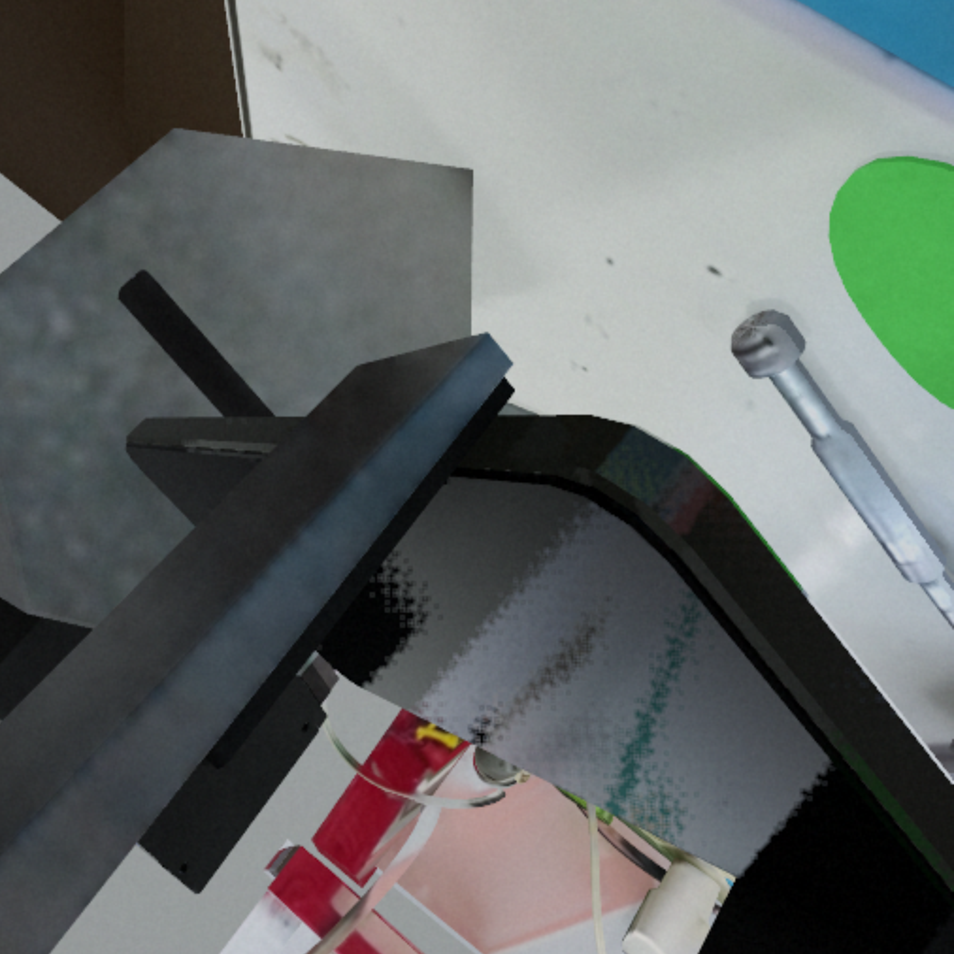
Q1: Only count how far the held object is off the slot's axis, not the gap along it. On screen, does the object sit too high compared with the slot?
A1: No
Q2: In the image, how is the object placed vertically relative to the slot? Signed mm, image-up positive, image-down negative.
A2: -33.5 mm
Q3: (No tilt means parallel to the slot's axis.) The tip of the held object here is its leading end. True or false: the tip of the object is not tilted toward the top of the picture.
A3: False
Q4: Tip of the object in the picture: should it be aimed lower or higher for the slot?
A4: lower
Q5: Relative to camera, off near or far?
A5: Near
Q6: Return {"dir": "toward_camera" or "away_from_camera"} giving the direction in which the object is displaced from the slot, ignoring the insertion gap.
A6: {"dir": "toward_camera"}
